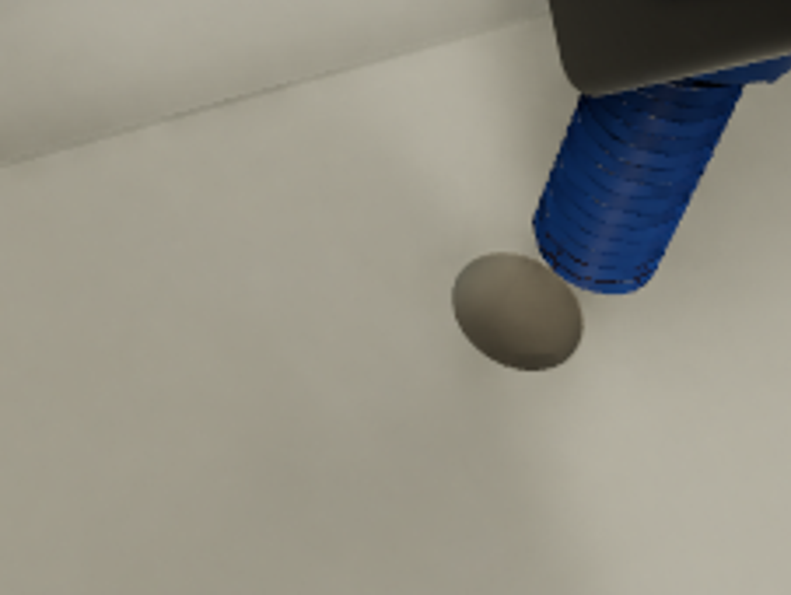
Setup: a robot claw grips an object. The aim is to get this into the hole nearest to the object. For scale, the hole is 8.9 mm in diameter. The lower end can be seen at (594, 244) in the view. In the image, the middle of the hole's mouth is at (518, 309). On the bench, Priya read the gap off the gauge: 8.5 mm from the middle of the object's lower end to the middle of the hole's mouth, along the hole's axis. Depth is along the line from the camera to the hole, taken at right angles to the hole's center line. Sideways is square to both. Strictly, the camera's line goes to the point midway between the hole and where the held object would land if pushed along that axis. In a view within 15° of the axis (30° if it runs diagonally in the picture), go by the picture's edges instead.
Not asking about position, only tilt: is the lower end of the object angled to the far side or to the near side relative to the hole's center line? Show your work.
If it were straight, the object would be seen about 41° from end-on
It's seen about 45° from end-on
Its top leans 45 - 41 = 4° to the far side, so its lower end points to the near side
Answer: Near side
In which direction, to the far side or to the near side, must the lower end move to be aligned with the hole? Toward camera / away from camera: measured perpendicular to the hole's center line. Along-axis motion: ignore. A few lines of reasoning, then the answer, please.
Lower end at (594, 244), hole at (518, 309)
Gap along the axis ≈ 8.5 mm
Pushed straight in, it lands at (548, 311)
Its miss has a component of 14.4 px to the far side
Scale that way ≈ 11.71 px/mm
Offset = 14.4 / 11.71 = 1.2 mm
Answer: Near side
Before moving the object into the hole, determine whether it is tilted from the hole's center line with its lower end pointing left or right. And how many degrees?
Right, 7 degrees
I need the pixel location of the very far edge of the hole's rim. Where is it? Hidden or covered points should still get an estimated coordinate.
(547, 265)
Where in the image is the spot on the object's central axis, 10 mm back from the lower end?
(639, 134)
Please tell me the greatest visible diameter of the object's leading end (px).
134 px
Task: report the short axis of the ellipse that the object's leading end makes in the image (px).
92 px
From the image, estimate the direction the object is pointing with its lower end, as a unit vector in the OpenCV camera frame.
[-0.11, 0.72, 0.68]
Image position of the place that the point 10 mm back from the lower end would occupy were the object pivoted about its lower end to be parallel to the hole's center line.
(655, 152)
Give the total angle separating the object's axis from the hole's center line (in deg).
8 degrees
